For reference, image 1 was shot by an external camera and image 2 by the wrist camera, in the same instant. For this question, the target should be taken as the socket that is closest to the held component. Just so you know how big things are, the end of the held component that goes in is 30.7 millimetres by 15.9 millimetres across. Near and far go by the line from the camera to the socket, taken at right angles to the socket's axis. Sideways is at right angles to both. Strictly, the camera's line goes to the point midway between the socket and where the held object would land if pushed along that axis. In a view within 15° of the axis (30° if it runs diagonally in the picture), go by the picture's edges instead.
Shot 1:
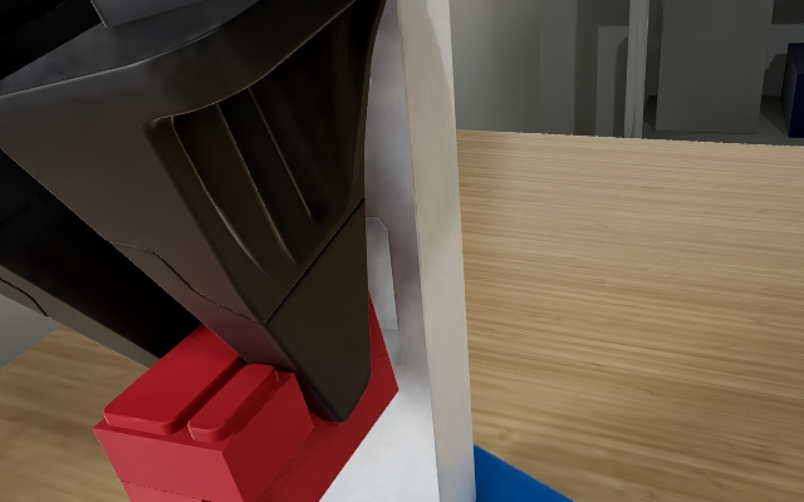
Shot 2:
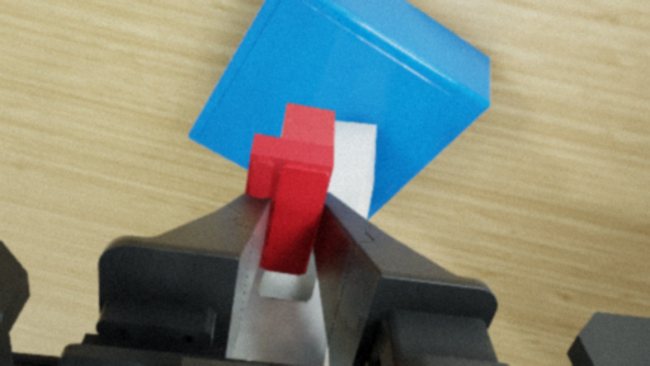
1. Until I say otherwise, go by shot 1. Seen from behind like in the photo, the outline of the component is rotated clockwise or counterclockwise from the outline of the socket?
counterclockwise

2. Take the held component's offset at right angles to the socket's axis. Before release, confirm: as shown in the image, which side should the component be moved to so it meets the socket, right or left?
Left

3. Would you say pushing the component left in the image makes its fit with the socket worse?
No

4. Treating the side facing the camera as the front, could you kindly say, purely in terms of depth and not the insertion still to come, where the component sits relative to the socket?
In front of it

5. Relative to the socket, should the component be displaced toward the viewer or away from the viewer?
Away from the viewer

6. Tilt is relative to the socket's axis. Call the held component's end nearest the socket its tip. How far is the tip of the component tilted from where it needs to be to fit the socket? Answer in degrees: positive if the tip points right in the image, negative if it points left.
+9°

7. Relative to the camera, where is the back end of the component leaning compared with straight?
Away from the camera

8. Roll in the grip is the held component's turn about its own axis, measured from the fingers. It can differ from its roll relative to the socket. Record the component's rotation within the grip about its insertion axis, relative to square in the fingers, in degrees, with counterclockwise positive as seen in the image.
-2°
